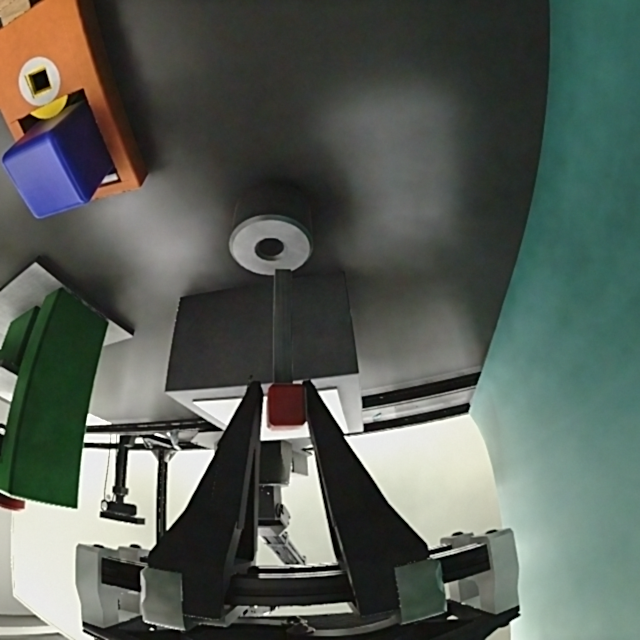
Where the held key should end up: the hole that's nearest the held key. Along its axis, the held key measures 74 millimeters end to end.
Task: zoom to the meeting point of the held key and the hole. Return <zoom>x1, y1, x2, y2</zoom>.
<zoom>190, 200, 340, 350</zoom>
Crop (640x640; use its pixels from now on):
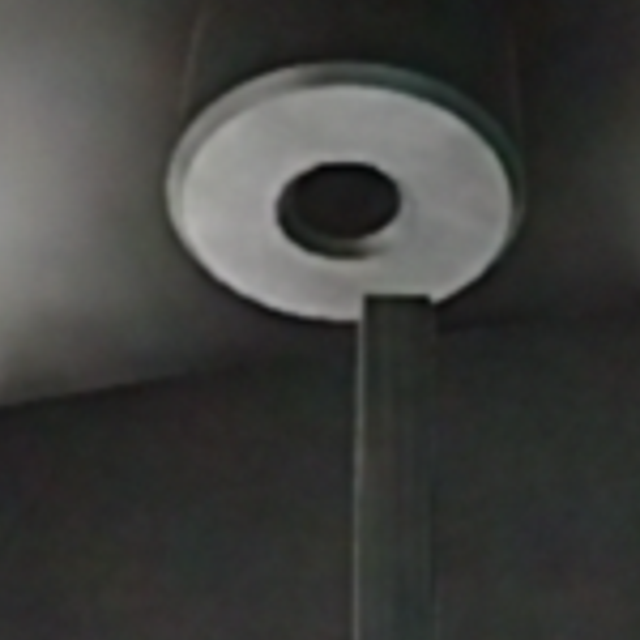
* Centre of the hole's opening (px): (346, 212)
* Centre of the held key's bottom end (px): (395, 308)
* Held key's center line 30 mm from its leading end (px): (394, 556)
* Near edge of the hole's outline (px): (346, 162)
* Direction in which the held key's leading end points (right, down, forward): [-0.04, -0.93, 0.36]
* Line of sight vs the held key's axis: 60°
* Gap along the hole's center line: 15.7 mm
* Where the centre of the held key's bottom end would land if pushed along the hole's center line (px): (395, 211)
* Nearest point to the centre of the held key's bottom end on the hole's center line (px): (342, 309)
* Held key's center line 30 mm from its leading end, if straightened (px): (396, 531)
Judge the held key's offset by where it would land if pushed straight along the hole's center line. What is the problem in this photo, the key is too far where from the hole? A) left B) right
B
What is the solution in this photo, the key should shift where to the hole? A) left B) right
A
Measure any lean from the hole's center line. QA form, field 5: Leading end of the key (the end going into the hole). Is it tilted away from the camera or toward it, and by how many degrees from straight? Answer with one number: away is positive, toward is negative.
-11°
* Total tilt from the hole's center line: 11°
